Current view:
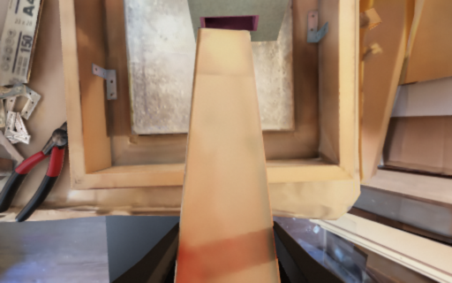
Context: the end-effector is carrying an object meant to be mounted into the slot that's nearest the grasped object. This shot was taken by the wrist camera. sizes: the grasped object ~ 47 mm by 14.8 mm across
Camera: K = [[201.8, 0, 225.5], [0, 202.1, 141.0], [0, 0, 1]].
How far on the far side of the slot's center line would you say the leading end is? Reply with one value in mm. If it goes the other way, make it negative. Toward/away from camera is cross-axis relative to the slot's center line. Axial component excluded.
1
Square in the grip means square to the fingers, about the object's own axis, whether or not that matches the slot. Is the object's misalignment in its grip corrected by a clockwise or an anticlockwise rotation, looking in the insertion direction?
Anticlockwise
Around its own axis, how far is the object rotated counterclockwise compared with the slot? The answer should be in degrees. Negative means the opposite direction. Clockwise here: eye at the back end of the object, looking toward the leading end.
-5
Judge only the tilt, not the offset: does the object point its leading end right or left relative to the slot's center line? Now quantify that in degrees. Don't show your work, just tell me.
0 degrees
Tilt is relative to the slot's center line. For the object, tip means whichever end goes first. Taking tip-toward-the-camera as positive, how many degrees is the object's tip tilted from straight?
-15 degrees
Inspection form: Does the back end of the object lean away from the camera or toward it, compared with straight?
The back end leans 15° toward the camera.
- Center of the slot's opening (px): (229, 24)
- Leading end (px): (223, 36)
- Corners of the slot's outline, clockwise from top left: (203, 17), (255, 15), (253, 30), (204, 32)
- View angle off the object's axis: 30 degrees
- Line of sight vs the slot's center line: 42 degrees
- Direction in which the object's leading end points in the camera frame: [-0.03, -0.84, 0.54]
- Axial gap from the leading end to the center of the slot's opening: 12 mm
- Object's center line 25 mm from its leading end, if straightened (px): (224, 58)
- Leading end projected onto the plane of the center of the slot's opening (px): (222, 26)
